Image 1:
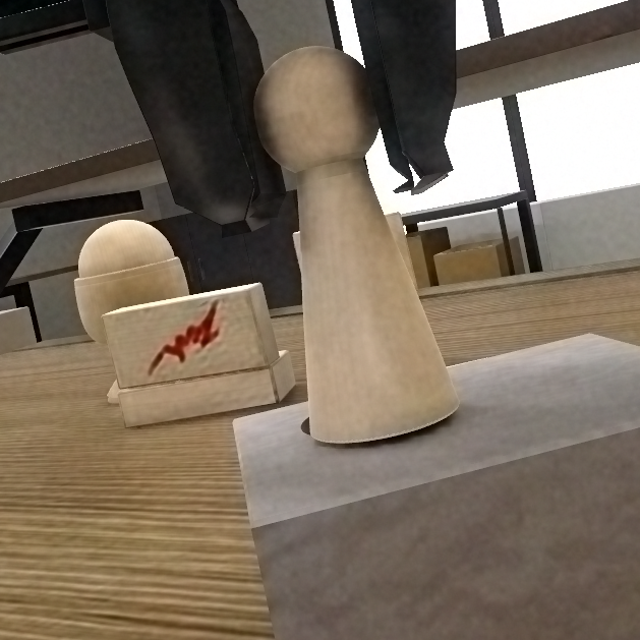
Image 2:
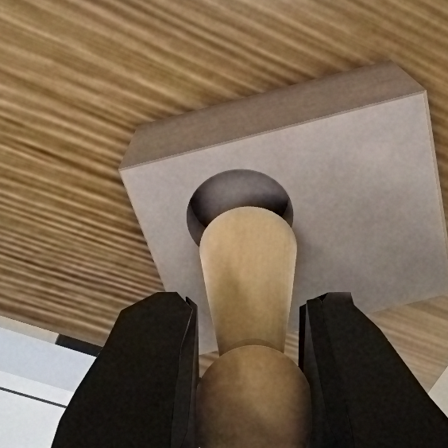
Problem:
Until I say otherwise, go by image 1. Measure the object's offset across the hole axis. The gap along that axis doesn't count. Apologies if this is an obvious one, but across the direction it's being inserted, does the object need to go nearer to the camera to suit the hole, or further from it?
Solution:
further

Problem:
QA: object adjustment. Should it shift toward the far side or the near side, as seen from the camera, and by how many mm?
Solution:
Far side, 8.7 mm

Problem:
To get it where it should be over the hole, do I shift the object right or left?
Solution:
left

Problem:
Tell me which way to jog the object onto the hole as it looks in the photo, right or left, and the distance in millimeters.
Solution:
Left, 1.2 millimeters
